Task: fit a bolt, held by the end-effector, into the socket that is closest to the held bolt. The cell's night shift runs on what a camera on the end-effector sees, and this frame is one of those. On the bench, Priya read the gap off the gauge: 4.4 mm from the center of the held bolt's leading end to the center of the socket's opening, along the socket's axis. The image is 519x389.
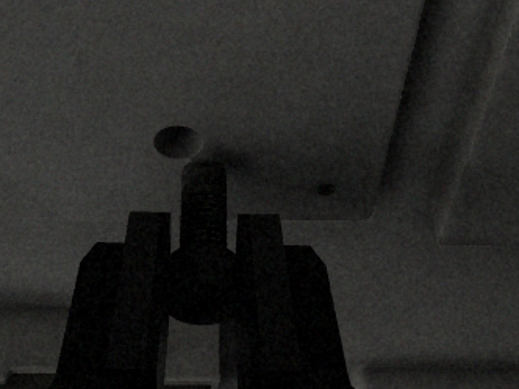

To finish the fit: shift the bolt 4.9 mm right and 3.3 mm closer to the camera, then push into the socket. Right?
No. That move goes the wrong way. Shift the bolt 4.9 mm left and 3.3 mm closer to the camera. Then slide it straight in.

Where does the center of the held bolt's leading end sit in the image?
x=204, y=173

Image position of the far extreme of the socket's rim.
x=178, y=159

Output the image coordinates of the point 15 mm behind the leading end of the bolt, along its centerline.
x=203, y=239

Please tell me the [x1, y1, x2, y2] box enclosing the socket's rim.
[154, 126, 202, 158]

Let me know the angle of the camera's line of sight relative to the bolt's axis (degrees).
50

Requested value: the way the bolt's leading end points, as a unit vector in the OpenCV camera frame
[-0.02, -0.71, 0.71]

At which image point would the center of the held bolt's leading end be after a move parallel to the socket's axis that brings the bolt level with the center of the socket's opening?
x=204, y=155

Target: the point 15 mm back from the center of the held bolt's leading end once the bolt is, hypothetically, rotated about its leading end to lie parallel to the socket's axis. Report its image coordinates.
x=203, y=239
